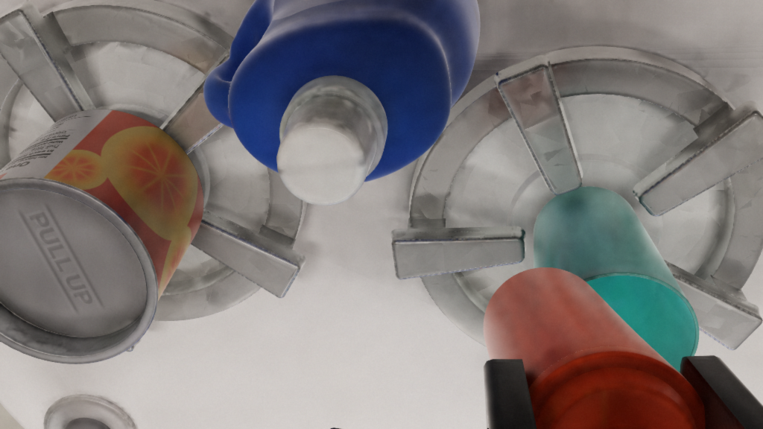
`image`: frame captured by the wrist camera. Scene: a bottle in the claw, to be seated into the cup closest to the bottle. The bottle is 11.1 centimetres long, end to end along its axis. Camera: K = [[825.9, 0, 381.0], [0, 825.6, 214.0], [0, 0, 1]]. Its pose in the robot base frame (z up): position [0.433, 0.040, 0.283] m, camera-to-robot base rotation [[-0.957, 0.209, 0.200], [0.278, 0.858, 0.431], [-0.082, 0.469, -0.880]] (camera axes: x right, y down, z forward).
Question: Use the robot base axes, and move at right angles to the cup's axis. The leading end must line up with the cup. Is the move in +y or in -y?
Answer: +y
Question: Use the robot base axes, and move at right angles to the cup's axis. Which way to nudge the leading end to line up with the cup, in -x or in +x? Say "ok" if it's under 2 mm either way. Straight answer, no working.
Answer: -x
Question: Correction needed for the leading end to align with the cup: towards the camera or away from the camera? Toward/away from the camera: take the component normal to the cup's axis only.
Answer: away
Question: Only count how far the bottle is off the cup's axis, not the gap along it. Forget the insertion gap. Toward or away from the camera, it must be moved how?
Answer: Away from the camera
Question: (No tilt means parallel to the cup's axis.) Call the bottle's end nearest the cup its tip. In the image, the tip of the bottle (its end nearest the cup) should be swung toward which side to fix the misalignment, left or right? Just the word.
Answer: right
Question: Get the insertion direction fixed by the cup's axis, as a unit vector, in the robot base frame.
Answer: [0.00, 0.00, -1.00]
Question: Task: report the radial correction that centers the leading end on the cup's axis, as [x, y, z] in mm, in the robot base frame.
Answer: [-18.9, 16.2, 0.0]
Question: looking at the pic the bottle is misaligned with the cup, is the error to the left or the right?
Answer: to the left
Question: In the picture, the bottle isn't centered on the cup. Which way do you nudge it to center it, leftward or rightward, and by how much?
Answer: Rightward, 18.8 mm
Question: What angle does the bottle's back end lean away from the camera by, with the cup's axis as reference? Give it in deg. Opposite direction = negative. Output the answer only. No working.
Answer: -20
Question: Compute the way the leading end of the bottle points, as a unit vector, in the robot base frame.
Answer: [0.13, 0.34, -0.93]
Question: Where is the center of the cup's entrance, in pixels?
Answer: (615, 340)
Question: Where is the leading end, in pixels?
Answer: (544, 327)
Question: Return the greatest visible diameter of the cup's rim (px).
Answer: 158
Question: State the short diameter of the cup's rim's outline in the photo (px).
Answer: 123
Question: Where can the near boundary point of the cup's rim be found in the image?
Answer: (603, 277)
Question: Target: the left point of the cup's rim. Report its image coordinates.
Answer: (538, 354)
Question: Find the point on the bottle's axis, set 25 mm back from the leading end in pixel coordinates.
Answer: (559, 351)
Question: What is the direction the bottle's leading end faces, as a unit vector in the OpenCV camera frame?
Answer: [0.05, -0.11, 0.99]
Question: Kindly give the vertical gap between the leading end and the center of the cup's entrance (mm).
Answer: 9.3
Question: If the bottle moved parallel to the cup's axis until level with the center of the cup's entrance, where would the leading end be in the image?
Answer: (541, 308)
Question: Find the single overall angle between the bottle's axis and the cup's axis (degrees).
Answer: 22
